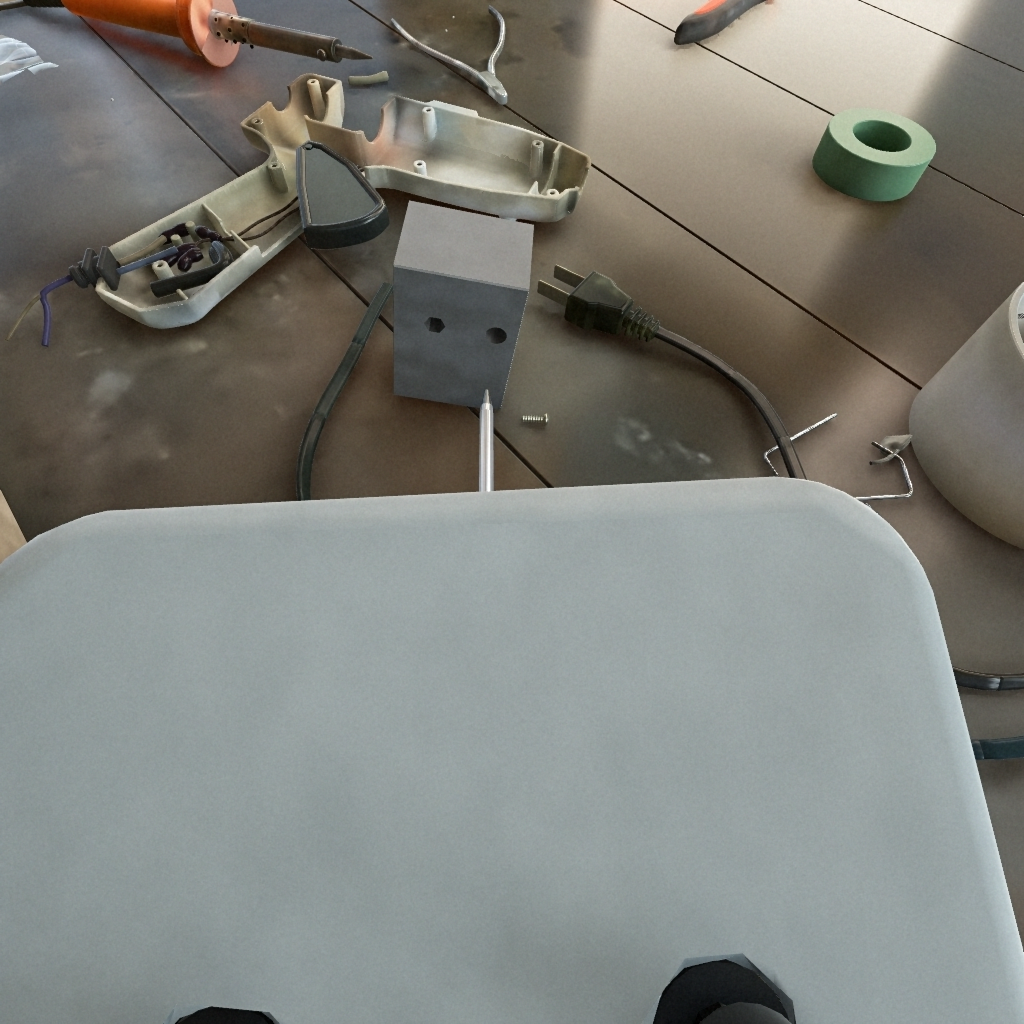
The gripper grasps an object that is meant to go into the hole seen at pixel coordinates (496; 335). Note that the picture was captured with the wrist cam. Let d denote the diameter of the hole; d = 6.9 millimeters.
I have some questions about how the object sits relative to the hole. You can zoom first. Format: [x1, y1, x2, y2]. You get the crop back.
[380, 280, 580, 480]
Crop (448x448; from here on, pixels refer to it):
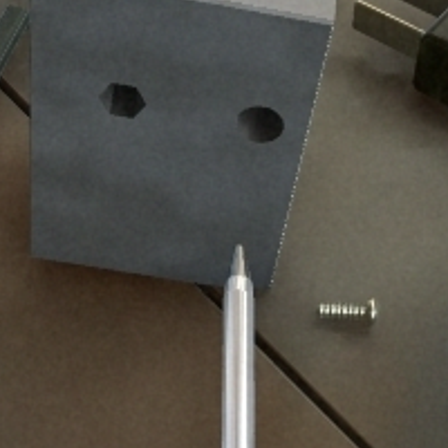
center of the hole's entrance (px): (259, 124)
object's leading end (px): (238, 246)
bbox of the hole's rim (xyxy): [235, 106, 284, 142]
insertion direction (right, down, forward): [0.06, -0.86, 0.51]
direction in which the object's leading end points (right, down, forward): [-0.02, -0.87, 0.49]
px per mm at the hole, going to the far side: 5.2
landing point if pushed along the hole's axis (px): (246, 172)
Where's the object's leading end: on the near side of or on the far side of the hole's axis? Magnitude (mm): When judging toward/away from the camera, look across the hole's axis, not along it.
10 mm to the far side
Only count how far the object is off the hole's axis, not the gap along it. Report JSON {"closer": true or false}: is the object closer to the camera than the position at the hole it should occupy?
{"closer": false}
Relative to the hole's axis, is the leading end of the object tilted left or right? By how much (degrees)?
5.0° left
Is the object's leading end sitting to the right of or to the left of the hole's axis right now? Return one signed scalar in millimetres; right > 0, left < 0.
-1
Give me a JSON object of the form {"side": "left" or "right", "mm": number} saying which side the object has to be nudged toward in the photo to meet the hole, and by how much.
{"side": "right", "mm": 1}
